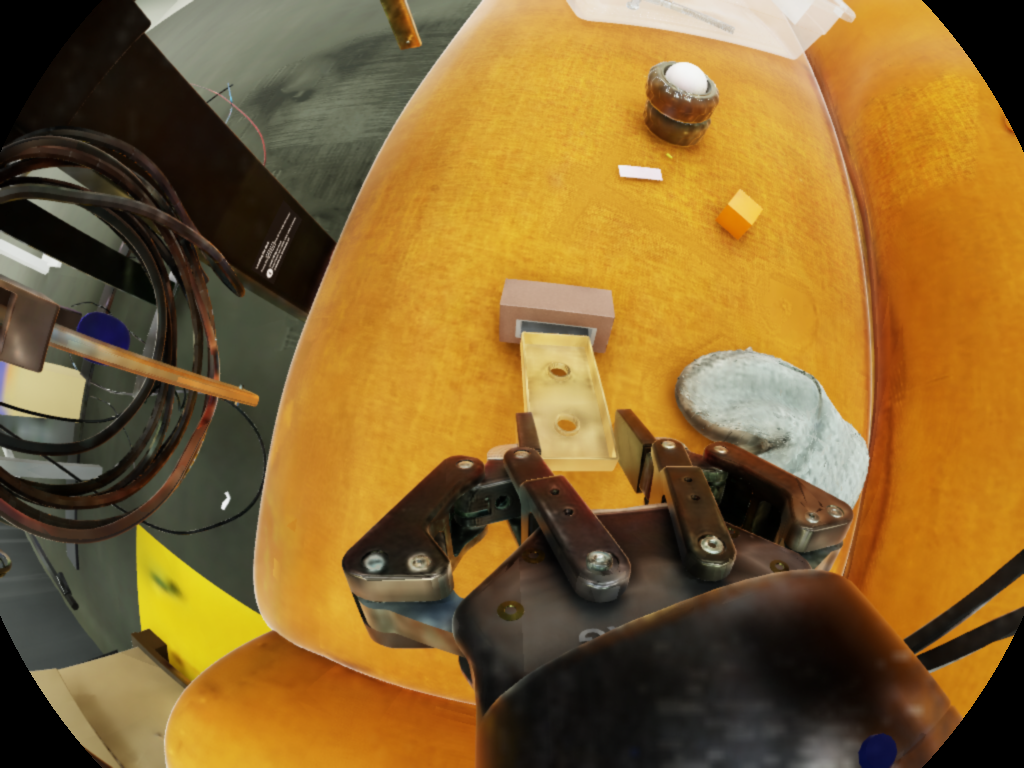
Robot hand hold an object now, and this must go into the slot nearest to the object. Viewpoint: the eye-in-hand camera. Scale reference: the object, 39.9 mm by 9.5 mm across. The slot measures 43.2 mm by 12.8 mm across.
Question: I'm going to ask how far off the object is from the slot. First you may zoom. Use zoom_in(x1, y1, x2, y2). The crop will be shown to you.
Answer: zoom_in(420, 240, 700, 520)
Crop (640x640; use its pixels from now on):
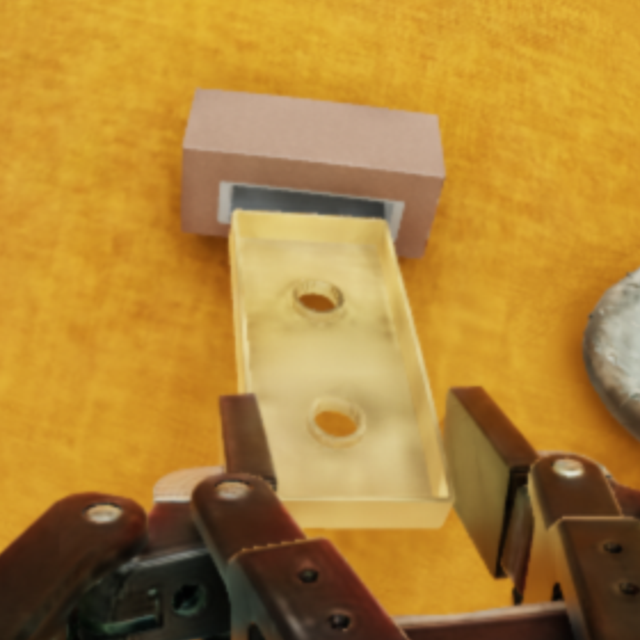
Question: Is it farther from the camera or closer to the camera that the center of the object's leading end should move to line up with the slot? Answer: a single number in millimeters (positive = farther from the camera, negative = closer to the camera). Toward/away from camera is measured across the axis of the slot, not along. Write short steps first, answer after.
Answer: Leading end at (307, 228), slot at (309, 212)
Gap along the axis ≈ 8.3 mm
Pushed straight in, it lands at (309, 207)
Its miss has a component of 4.9 px closer to the camera
Scale that way ≈ 2.89 px/mm
Offset = 4.9 / 2.89 = 1.7 mm
So: +1.7
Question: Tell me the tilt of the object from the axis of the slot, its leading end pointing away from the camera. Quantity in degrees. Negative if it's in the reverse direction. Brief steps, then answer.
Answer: Leading end at (307, 228)
50 mm back along its center line: (330, 371)
If it were straight, that would be at (298, 381)
The difference has a component of 9.5 px closer to the camera
At about 2.91 px/mm, that's 9.5 / 2.91 = 3.3 mm
Its rear end leans asin(3.3 / 50) = 4° that way, so its leading end points farther from the camera
So: +4
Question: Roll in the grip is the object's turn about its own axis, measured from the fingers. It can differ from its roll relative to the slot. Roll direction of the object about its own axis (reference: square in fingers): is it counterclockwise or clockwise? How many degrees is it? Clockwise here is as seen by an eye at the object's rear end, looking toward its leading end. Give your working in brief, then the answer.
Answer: Across its leading end, its midline runs from (230, 223) to (383, 233)
Square in the fingers, that would run from (230, 228) to (384, 228)
So it's rolled about 4° clockwise
So: 4° clockwise
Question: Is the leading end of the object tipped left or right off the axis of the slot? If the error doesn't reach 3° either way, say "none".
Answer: left
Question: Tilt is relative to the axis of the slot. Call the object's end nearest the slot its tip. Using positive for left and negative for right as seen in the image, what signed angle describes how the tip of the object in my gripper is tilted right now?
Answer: 8°
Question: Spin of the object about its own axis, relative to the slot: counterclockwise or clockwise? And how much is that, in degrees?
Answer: 3° clockwise
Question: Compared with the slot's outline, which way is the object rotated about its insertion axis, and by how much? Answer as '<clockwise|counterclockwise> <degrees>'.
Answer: clockwise 3
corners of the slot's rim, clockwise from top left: (229, 184), (394, 203), (386, 239), (227, 221)
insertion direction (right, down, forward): [0.12, -0.74, 0.66]
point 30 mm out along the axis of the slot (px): (305, 293)
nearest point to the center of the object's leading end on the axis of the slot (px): (308, 233)
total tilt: 9°
